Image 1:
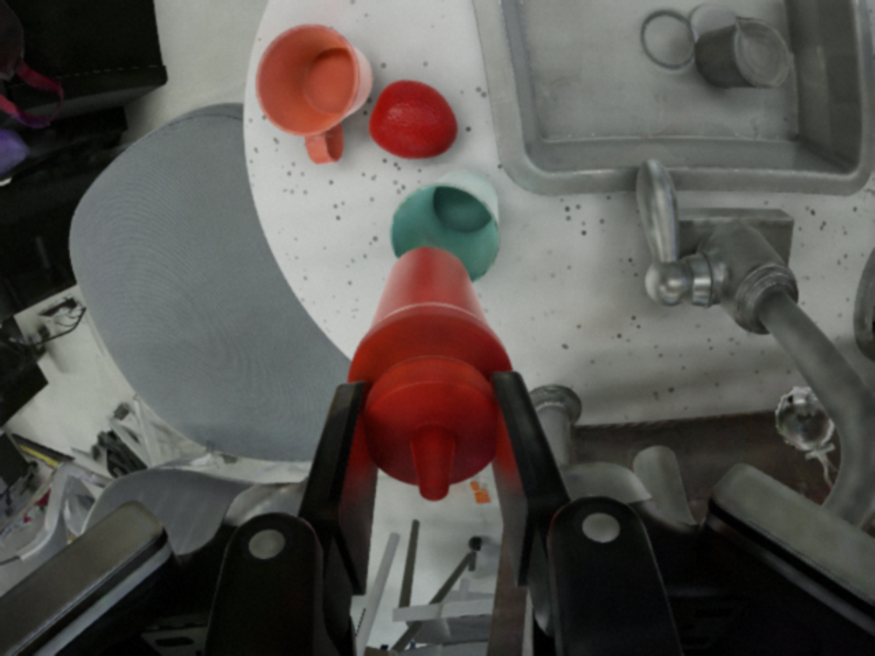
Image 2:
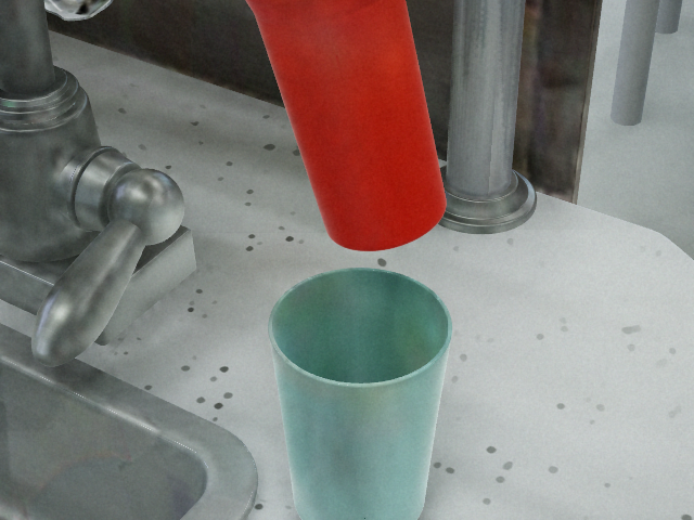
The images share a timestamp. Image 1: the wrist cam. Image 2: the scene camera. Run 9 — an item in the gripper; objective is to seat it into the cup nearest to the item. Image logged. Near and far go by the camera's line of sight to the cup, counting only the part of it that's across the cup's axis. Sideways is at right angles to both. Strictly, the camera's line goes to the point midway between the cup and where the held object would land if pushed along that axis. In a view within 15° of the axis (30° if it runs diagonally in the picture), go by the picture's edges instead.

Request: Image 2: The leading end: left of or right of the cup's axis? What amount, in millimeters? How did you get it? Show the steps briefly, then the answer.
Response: Leading end at [387, 218], cup at [360, 323]
Gap along the axis ≈ 29.0 mm
Pushed straight in, it lands at [385, 307]
Its miss has a component of 24.7 px right
Scale that way ≈ 3.8 px/mm
Offset = 24.7 / 3.8 = 6.5 mm
=> 6.5 mm right

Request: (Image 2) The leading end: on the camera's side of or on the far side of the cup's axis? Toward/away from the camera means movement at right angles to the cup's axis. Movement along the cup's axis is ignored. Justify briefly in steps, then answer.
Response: Image 2: leading end at [387, 218], cup at [360, 323]
Image 1: leading end at [428, 285], cup at [443, 238]
Let g be the gap along the axis, d the offset away from image 2's camera, and s the offset to the right in image 2
s ≈ 6.5 mm
In image 2 it looks 26.4 mm out along the axis: 0.76 g + 0.64 d - 0.01 s = 26.4
In image 1 it looks 3.7 mm across the axis (right is positive): 0.93 d - 0.37 s = 3.7
Solving: g = 29.3 mm, d = 6.6 mm
=> Far side

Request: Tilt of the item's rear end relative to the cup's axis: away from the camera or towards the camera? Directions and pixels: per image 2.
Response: Away

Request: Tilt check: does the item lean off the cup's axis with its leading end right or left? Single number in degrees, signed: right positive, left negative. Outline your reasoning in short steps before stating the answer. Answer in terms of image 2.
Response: Leading end at [387, 218]
50 mm back along its center line: [339, 40]
If it were straight, that would be at [390, 41]
The difference has a component of 51.2 px left
At about 4.34 px/mm, that's 51.2 / 4.34 = 11.8 mm
Its rear end leans asin(11.8 / 50) = 14° that way, so its leading end points right
=> 14
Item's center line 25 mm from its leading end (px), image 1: [428, 310]
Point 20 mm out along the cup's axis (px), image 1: [434, 254]
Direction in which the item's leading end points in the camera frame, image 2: [0.24, 0.81, 0.54]
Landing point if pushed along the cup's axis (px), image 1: [442, 258]
